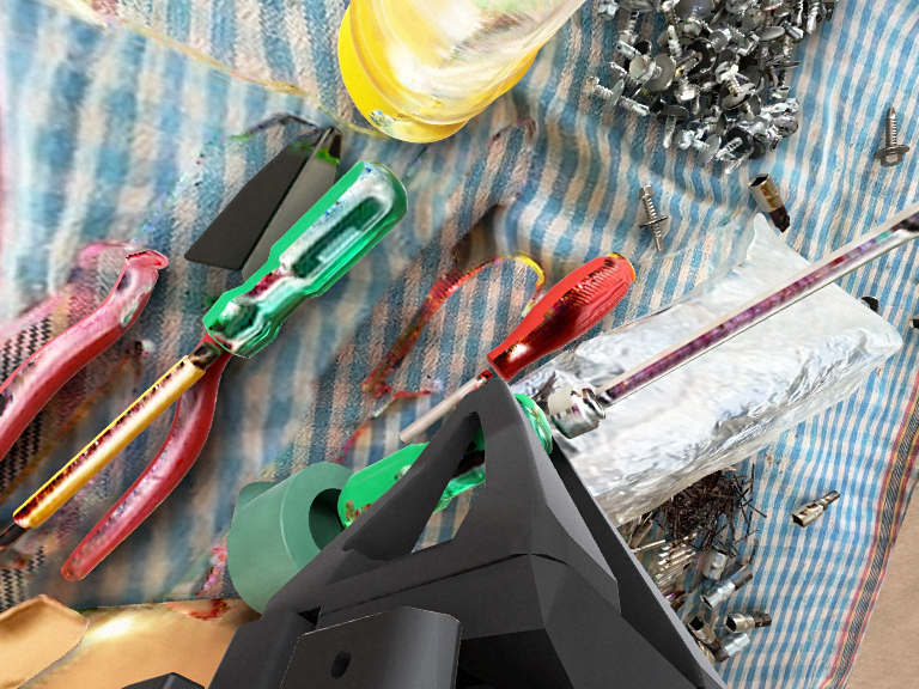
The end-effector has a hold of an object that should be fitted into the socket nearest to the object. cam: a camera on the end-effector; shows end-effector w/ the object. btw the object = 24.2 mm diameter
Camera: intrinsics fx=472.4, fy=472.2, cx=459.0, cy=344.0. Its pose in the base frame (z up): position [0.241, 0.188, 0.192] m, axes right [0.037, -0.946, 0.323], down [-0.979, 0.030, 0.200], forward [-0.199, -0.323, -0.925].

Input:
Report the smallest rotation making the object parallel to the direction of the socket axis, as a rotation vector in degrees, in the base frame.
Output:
[1, 0, -1]
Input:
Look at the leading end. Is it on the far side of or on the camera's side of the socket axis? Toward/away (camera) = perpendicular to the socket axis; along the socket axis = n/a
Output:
Far side
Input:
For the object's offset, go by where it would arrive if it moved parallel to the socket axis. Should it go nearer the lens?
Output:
Yes
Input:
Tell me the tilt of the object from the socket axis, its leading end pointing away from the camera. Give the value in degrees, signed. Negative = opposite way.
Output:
+1
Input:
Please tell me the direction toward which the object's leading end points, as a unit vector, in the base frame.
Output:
[-0.60, 0.59, -0.54]
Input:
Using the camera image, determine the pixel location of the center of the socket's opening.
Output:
(338, 523)
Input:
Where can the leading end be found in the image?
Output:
(356, 512)
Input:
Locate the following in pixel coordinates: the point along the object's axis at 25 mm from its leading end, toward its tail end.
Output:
(406, 486)
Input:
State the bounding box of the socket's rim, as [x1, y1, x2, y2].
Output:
[308, 488, 365, 560]
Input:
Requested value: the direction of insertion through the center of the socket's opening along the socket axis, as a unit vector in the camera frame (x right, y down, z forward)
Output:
[-0.77, 0.49, 0.41]
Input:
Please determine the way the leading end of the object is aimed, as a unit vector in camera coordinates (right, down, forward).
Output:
[-0.75, 0.50, 0.43]
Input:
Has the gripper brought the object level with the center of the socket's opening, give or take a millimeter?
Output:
No
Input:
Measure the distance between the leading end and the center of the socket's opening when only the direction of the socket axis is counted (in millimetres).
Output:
4
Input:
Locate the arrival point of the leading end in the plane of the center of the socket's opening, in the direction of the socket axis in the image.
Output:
(348, 516)
